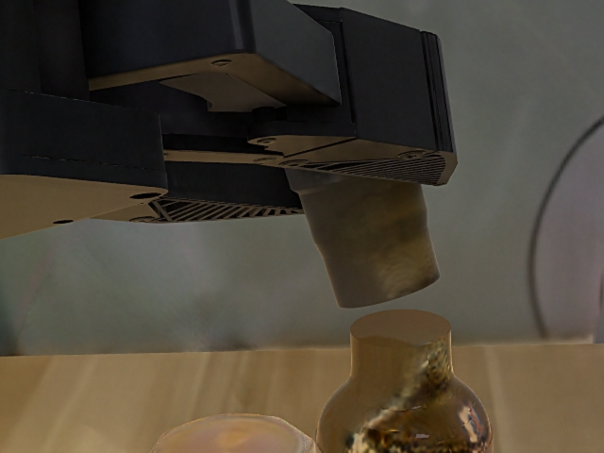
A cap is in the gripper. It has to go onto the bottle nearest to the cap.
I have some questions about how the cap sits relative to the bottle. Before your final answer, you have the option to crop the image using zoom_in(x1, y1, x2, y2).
zoom_in(280, 90, 580, 390)
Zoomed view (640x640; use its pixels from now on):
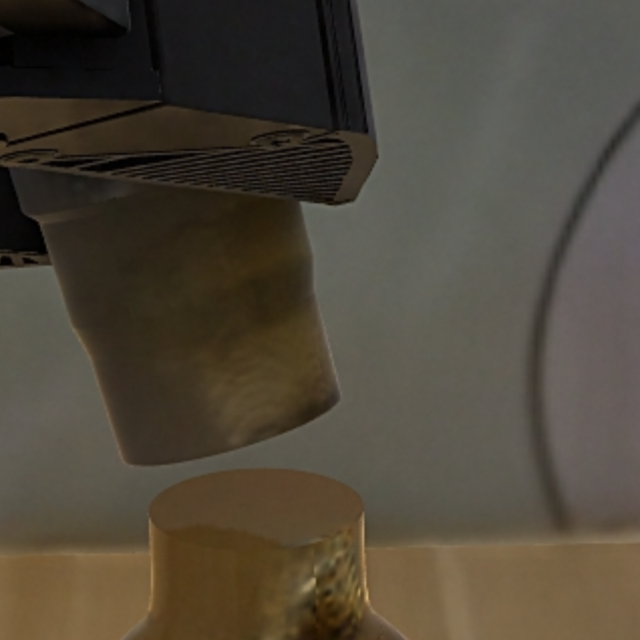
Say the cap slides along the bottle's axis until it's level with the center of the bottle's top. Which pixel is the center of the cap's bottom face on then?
[235, 511]
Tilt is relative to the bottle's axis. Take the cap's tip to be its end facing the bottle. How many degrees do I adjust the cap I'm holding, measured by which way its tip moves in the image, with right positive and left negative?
-15°
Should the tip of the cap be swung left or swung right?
It should be swung left.
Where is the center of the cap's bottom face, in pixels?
[232, 429]
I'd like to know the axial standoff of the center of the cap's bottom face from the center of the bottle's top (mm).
10.3 mm
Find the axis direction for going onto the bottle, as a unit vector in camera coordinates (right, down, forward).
[0.05, 0.95, 0.32]
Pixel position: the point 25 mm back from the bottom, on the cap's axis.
[169, 222]
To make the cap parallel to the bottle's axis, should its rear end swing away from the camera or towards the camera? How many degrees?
Towards, 11 deg
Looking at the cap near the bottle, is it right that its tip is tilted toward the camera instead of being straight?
Yes
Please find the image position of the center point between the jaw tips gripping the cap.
[196, 124]
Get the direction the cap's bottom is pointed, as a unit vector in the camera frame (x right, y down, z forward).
[0.29, 0.95, 0.12]
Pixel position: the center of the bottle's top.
[255, 507]
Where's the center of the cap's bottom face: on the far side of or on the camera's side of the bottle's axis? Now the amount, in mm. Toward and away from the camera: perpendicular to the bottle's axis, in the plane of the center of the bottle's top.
Camera's side, 1.0 mm
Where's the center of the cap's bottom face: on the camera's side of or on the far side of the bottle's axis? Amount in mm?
Camera's side, 1.0 mm
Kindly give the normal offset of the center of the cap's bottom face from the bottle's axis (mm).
2.6 mm
